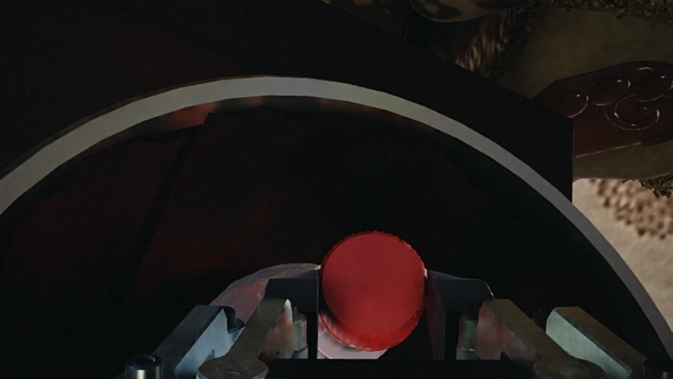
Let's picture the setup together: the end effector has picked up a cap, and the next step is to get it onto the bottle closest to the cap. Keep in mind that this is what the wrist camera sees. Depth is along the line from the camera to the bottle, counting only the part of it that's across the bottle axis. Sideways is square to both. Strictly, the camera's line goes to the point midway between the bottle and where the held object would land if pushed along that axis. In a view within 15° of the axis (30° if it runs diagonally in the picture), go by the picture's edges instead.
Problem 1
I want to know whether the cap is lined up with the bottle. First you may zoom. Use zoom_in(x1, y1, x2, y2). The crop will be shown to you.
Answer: zoom_in(240, 149, 470, 379)
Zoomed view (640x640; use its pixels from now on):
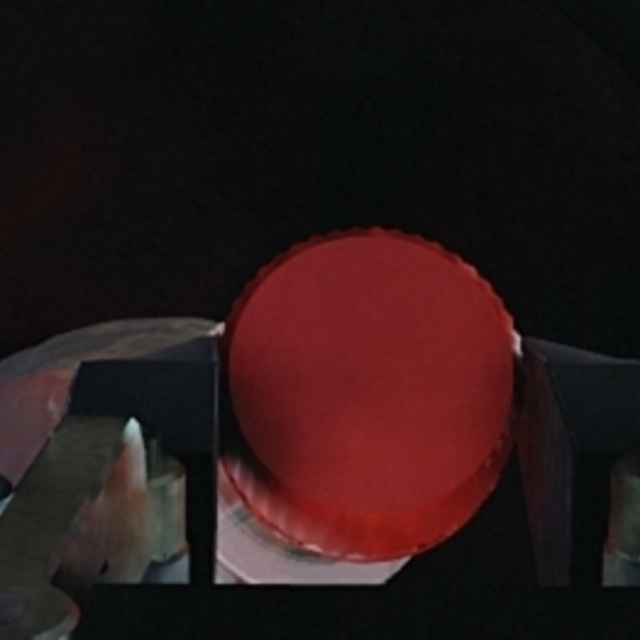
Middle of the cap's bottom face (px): [361, 414]
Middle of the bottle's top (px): [306, 447]
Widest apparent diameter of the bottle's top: 306 px
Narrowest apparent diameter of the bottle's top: 257 px
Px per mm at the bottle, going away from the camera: 8.0
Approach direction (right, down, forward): [-0.43, 0.41, 0.81]
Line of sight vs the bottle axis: 32°
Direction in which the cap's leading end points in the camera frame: [-0.02, 0.36, 0.93]
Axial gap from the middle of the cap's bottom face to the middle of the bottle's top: 12 mm
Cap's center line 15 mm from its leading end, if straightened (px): [431, 367]
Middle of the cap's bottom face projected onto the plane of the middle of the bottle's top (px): [308, 449]
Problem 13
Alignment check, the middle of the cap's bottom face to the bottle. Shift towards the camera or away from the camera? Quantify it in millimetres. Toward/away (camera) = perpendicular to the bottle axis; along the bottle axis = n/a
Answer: 0 mm
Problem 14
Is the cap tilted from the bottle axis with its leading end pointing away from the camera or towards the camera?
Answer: Away
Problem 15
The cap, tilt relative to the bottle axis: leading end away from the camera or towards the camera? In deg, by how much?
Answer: Away, 23°
